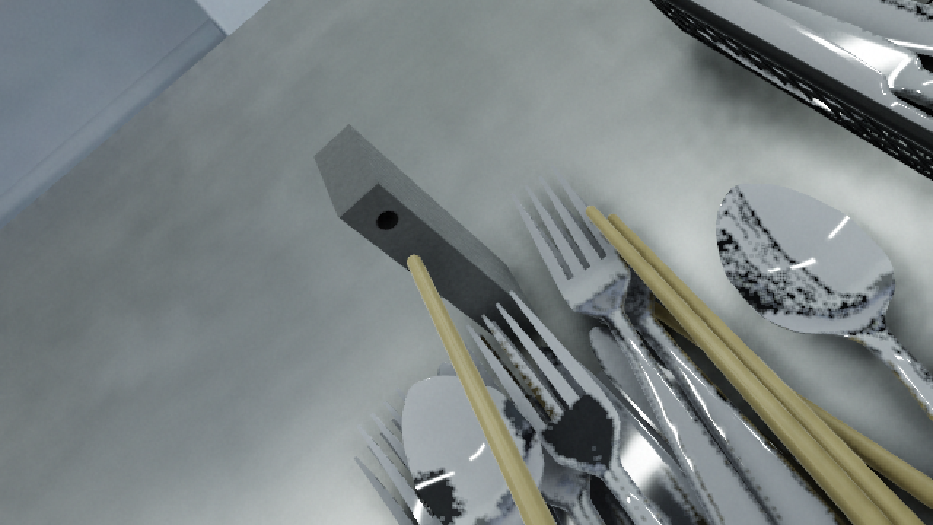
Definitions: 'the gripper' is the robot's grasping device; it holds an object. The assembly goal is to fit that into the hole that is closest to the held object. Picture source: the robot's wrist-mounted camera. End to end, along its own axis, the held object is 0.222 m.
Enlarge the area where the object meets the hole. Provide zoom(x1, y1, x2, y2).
zoom(340, 170, 490, 320)
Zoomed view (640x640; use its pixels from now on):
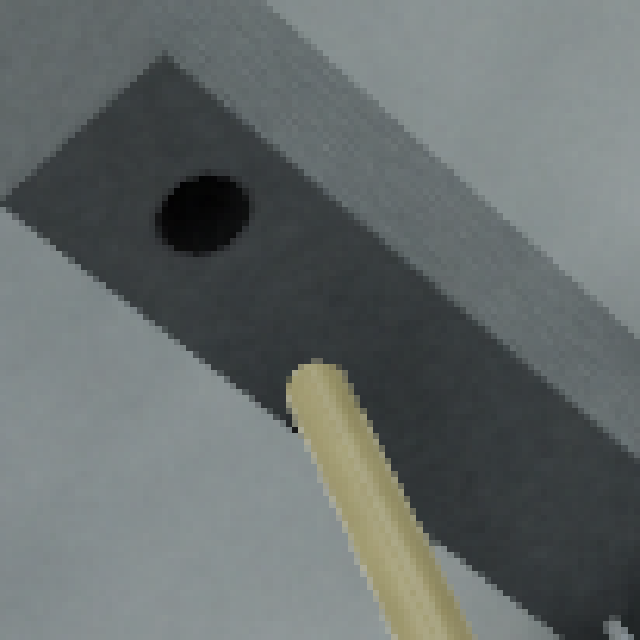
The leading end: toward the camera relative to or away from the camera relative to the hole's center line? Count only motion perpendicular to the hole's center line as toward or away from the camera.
away
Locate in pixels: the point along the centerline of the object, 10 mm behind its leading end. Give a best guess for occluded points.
(362, 487)
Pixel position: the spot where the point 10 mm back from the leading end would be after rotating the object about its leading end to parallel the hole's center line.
(357, 476)
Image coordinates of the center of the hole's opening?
(203, 215)
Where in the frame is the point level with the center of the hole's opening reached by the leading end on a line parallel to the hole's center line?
(255, 264)
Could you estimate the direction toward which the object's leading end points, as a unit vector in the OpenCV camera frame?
[-0.37, -0.68, 0.64]
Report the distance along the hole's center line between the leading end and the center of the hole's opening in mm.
12.2 mm
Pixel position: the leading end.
(309, 377)
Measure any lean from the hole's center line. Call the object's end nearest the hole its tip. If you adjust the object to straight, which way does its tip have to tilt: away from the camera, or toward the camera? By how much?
Away from the camera, 6 degrees
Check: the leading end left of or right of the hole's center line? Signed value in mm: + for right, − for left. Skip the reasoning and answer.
1.7
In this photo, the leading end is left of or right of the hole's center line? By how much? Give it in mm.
1.7 mm right
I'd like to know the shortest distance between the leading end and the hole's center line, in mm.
5.9
